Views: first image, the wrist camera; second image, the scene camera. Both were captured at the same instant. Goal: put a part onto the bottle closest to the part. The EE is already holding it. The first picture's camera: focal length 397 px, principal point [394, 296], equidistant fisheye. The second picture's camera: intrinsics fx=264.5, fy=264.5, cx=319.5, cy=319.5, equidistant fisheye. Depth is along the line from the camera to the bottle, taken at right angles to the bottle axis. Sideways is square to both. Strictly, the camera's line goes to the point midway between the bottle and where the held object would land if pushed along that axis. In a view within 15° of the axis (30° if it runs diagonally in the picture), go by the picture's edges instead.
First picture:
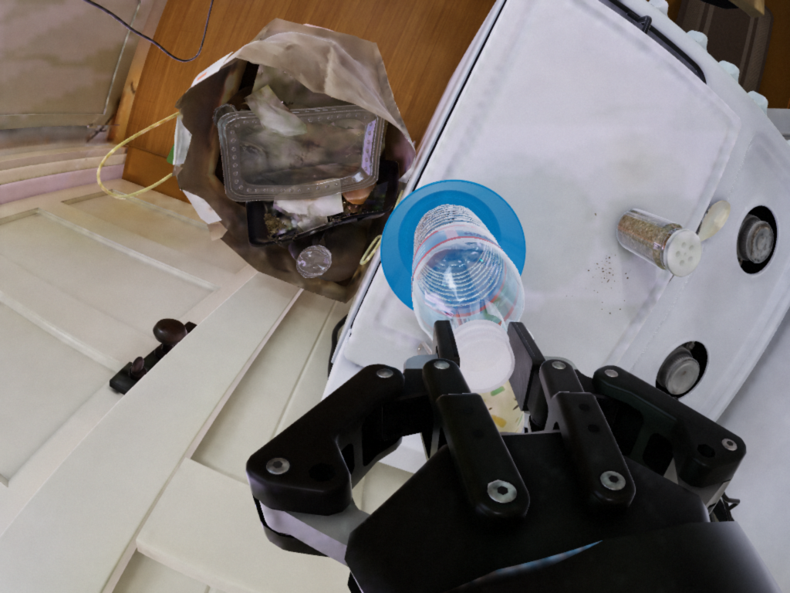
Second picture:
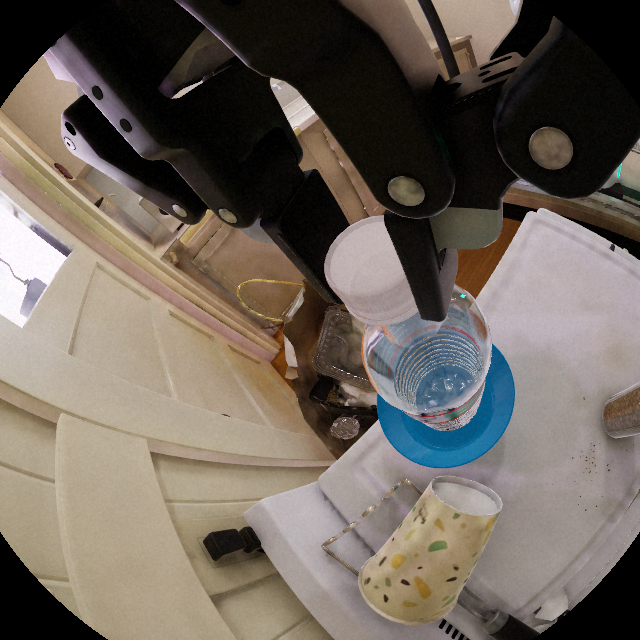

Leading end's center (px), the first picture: [477, 348]
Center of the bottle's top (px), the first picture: [481, 338]
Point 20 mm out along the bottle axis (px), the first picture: [489, 361]
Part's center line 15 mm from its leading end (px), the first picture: [483, 368]
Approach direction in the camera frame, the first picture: [0.04, -0.36, 0.93]
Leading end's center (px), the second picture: [386, 281]
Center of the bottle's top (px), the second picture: [402, 291]
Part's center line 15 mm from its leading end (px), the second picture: [368, 250]
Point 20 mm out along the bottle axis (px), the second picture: [383, 249]
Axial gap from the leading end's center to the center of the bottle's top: 6.9 mm
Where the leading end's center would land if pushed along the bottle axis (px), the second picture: [393, 293]
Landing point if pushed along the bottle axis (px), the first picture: [475, 341]

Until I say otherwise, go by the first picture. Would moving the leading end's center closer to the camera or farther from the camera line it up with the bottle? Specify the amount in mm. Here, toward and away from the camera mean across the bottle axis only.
Closer, 0.3 mm

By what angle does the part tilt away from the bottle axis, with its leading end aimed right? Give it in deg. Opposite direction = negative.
1
